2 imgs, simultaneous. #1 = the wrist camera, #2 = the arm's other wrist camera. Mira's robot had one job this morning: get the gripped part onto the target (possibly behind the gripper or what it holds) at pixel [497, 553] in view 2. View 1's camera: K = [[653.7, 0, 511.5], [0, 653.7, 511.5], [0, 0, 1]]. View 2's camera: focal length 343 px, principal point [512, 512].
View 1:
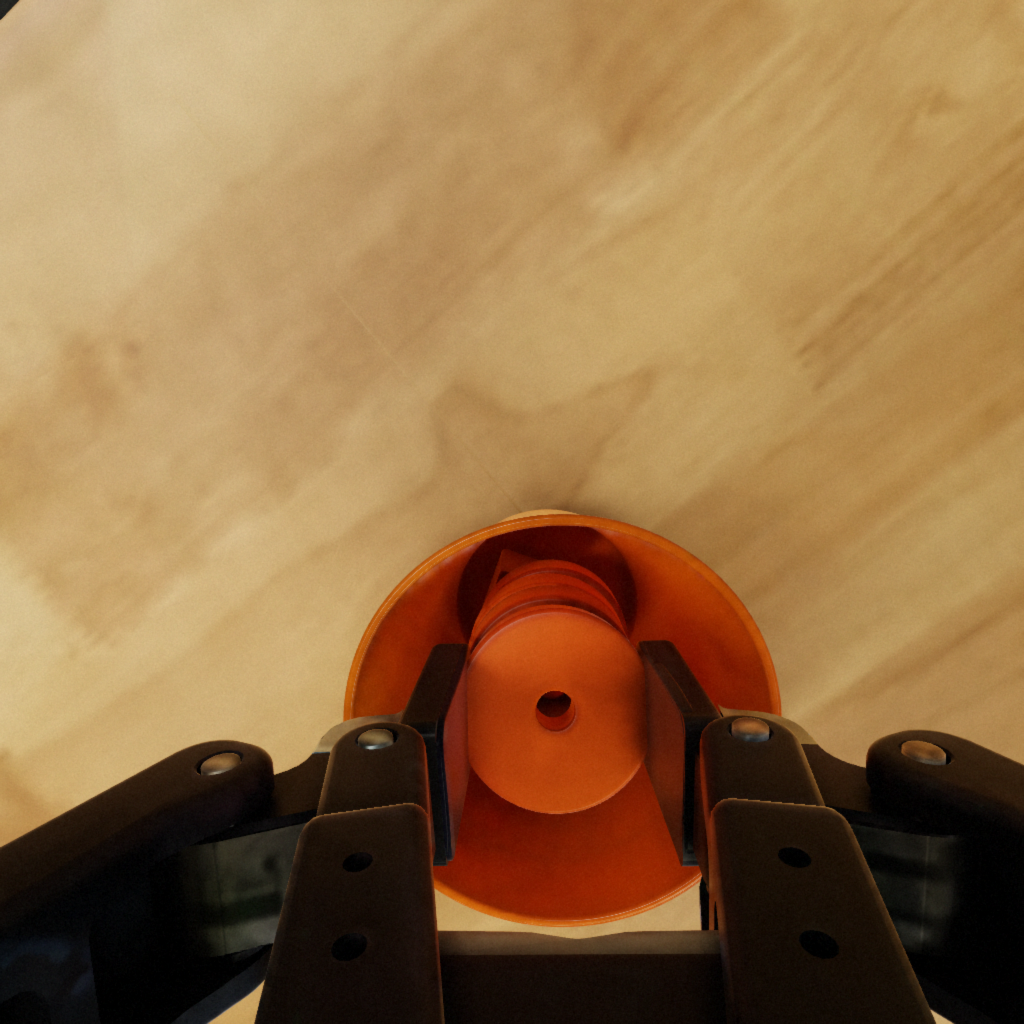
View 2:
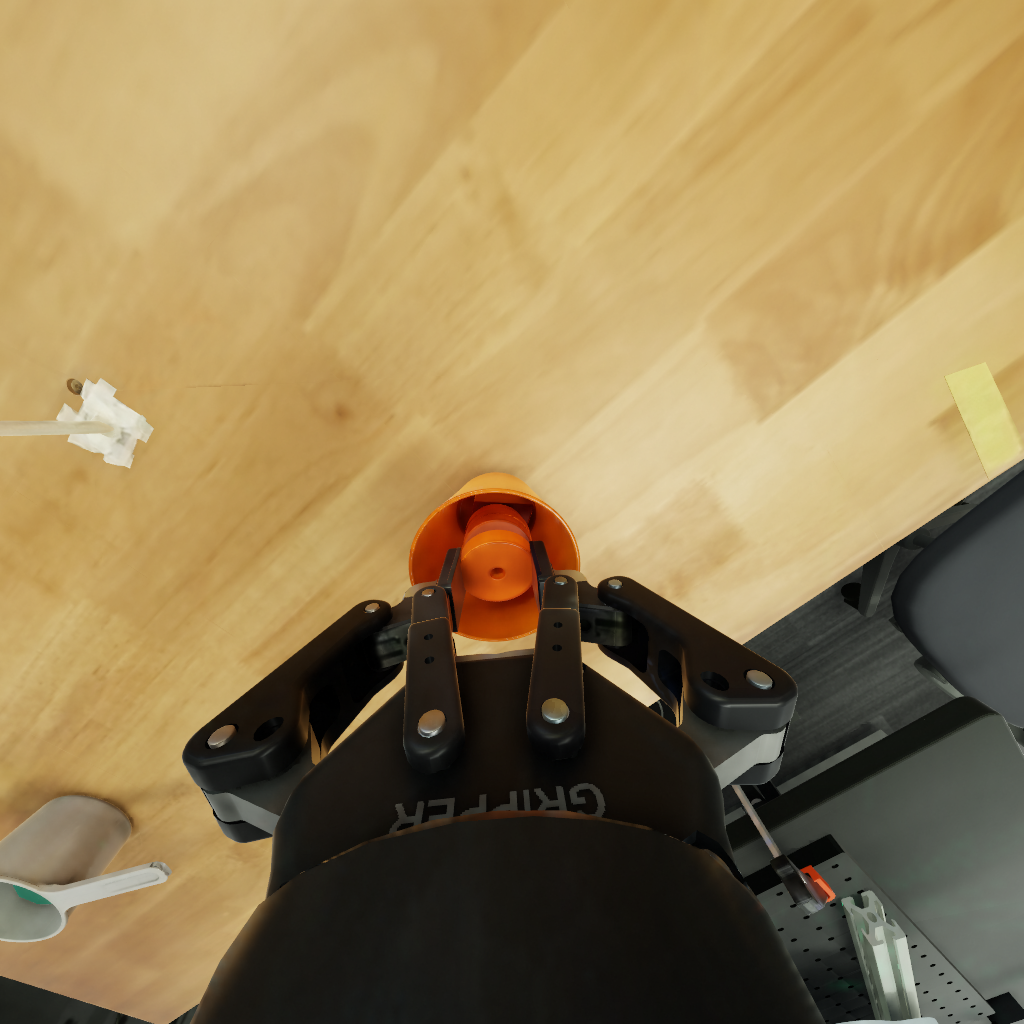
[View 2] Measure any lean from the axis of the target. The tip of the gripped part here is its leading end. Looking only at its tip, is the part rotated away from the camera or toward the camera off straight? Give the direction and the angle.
Toward the camera, 12°

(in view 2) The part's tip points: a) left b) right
a

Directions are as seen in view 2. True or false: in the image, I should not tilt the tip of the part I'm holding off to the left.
True

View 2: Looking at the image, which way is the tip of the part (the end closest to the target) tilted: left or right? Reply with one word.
left
